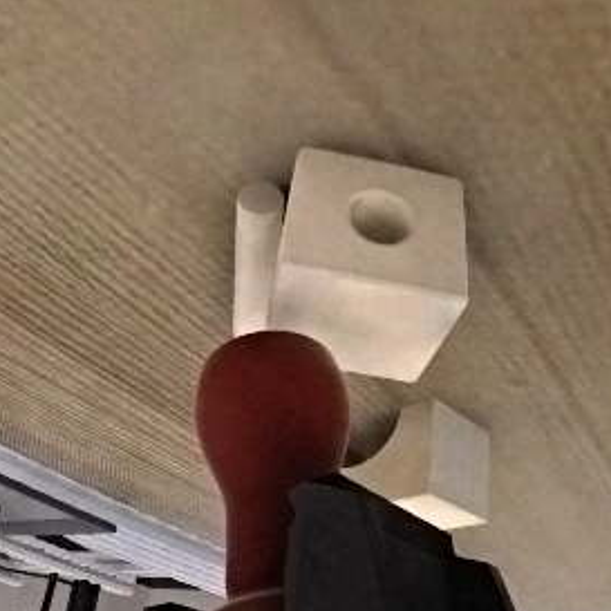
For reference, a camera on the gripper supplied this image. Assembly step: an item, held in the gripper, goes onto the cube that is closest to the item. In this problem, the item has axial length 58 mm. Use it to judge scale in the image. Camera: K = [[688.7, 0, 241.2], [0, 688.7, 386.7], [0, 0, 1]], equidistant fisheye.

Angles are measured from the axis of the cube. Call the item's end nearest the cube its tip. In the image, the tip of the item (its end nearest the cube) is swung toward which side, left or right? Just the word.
left

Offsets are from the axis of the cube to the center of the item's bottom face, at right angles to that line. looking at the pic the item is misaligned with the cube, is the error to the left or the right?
to the left

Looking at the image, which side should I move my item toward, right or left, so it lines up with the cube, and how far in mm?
Right, 13.5 mm

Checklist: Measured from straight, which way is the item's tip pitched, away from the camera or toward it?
The tip is pitched 12° away from the camera.

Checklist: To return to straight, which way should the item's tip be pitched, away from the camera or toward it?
The tip should be pitched 12° toward the camera.
